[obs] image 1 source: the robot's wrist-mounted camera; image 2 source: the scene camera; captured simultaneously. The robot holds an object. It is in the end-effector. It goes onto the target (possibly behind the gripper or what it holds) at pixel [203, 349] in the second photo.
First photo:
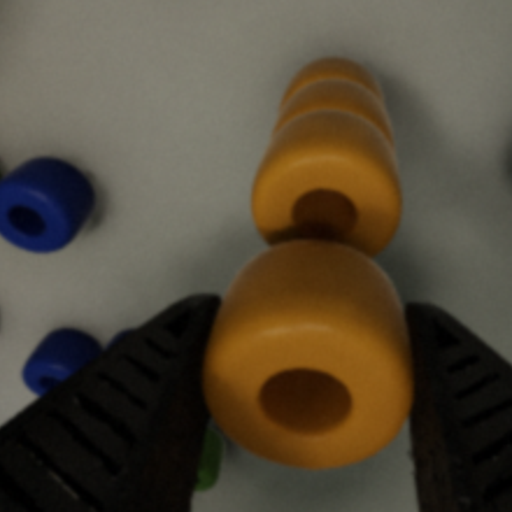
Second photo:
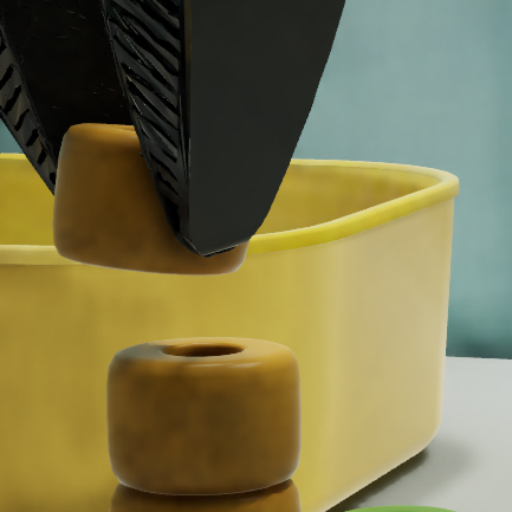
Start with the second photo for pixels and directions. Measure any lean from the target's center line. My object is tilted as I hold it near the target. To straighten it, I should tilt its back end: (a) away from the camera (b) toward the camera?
b
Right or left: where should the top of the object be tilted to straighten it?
left
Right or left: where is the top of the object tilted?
right
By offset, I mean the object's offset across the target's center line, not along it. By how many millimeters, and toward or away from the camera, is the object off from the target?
3.1 mm toward the camera.
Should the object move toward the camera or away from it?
away
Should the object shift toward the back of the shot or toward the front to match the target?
Toward the back
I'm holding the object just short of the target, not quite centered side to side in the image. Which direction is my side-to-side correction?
Rightward.
